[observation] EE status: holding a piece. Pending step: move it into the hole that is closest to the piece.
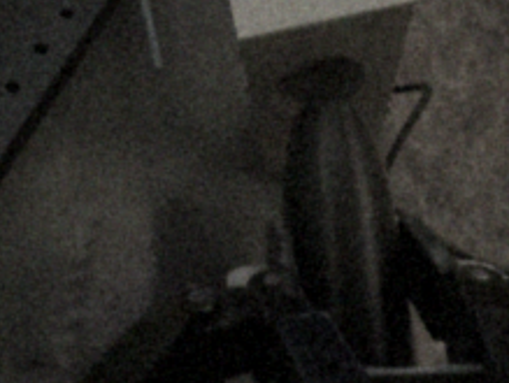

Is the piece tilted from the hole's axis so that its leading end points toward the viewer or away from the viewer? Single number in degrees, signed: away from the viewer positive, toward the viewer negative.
-4
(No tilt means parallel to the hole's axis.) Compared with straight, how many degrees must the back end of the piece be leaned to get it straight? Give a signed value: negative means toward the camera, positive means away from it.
-4°
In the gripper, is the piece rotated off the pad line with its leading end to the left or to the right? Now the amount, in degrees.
left, 1°
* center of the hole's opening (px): (319, 87)
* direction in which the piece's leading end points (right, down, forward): [-0.04, -0.93, 0.36]
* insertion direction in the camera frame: [-0.19, -0.87, 0.46]
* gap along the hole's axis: 11.8 mm
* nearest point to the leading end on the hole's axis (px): (326, 113)
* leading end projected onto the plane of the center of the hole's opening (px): (319, 87)
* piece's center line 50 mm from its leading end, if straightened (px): (365, 238)
